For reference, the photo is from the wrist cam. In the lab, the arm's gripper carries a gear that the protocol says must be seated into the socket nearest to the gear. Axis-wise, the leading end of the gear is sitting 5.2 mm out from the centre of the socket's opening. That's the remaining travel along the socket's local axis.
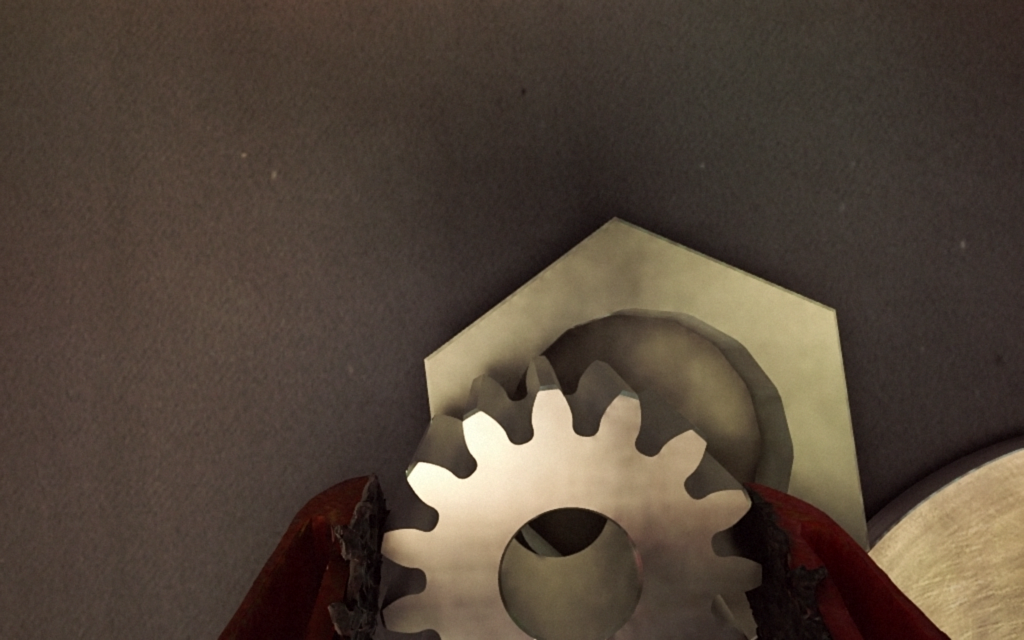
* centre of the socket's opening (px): (646, 454)
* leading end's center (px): (555, 504)
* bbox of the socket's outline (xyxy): [501, 308, 793, 602]
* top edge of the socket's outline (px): (644, 307)
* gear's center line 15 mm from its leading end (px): (563, 543)
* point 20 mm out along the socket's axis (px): (674, 473)
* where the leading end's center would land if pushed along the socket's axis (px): (553, 497)
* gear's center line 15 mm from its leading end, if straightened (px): (562, 526)
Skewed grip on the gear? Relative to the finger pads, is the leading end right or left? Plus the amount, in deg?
0.2° left
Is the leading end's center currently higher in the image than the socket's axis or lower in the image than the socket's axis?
lower
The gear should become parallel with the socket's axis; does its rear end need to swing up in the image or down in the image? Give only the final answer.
up
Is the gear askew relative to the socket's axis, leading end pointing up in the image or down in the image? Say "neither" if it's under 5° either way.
up
